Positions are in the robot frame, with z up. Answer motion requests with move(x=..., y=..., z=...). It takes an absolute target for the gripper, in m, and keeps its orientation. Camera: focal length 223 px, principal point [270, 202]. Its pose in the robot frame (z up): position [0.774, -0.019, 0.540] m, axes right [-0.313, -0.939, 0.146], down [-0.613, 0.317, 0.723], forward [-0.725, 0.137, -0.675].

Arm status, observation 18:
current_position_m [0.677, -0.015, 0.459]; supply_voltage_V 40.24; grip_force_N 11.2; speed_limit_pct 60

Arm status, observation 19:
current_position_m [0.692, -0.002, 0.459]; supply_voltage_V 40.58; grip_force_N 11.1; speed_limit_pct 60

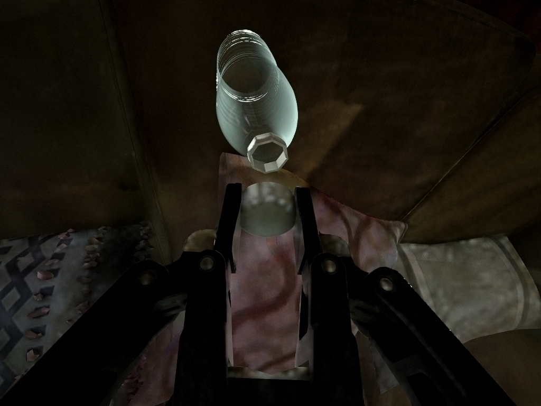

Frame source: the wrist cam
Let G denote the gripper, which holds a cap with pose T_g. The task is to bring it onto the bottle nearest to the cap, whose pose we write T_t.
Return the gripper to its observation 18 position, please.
move(x=0.677, y=-0.015, z=0.459)

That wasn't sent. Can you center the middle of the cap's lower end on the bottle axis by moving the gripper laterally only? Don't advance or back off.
move(x=0.695, y=-0.009, z=0.459)
